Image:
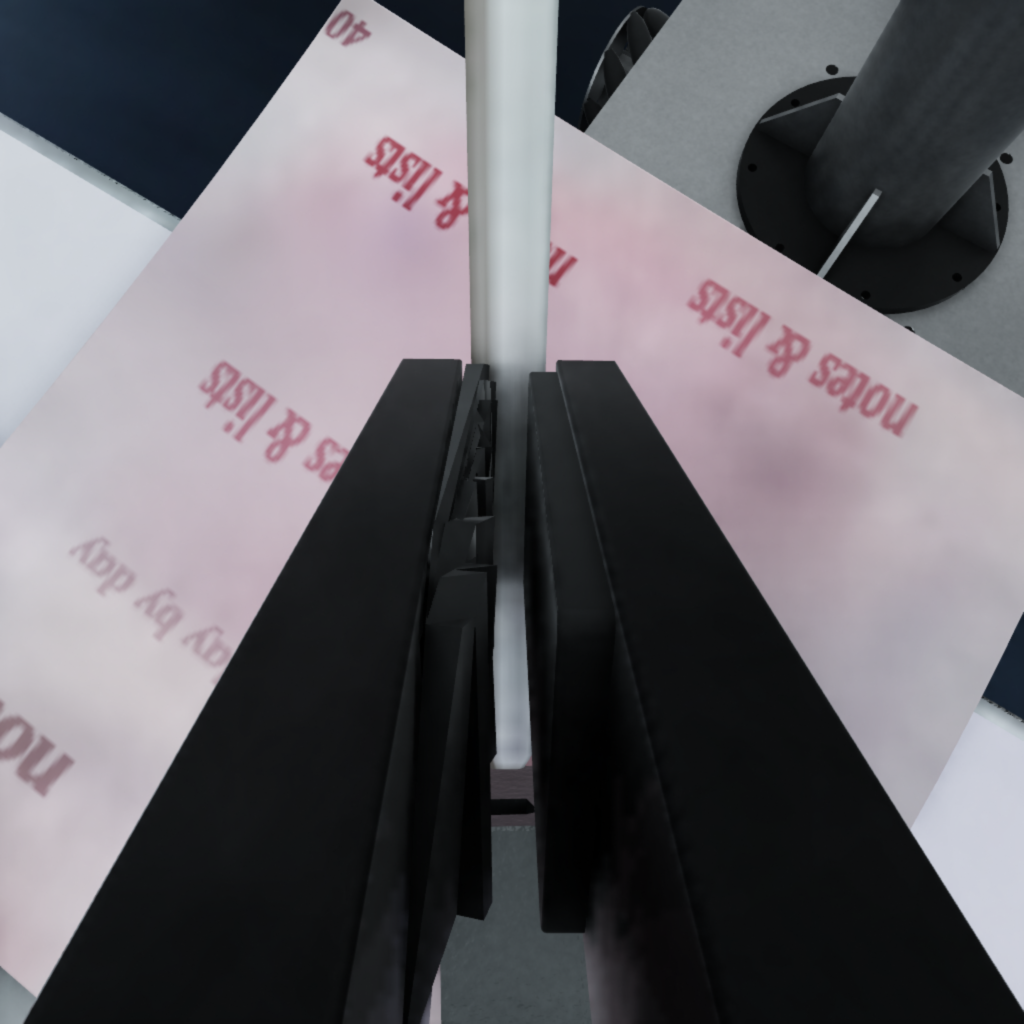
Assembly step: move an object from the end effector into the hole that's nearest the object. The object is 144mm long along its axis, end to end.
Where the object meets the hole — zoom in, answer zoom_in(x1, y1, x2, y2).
zoom_in(350, 570, 720, 940)
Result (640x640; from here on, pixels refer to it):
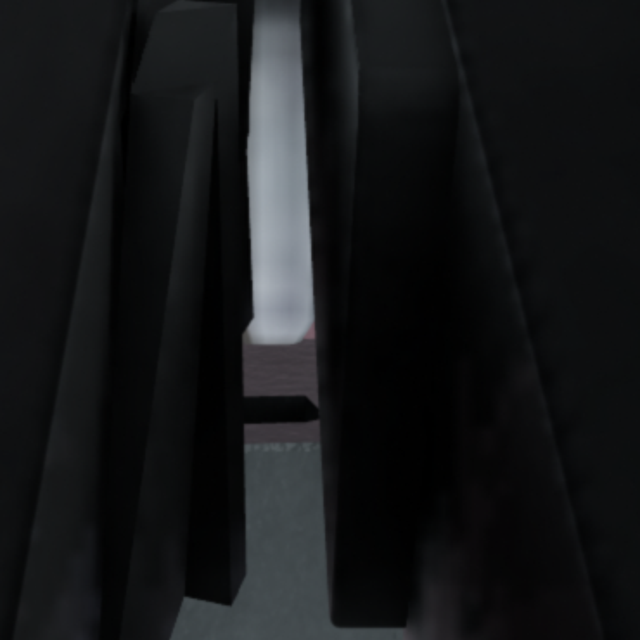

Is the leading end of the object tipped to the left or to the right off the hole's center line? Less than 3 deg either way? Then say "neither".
neither

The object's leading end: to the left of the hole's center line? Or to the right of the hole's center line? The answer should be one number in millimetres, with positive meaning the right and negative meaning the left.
1

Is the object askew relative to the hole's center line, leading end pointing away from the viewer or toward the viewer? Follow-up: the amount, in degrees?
17 deg away

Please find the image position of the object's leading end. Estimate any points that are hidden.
(268, 330)

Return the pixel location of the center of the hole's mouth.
(261, 409)

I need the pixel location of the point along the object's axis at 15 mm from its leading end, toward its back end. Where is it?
(269, 171)

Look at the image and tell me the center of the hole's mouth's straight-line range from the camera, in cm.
10.8 cm

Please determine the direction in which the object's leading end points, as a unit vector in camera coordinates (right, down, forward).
[-0.01, 0.94, 0.35]

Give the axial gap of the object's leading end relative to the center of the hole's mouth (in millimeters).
6

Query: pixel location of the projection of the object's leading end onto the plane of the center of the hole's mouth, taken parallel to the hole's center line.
(269, 408)

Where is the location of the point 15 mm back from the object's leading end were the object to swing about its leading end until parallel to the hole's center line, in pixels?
(266, 147)
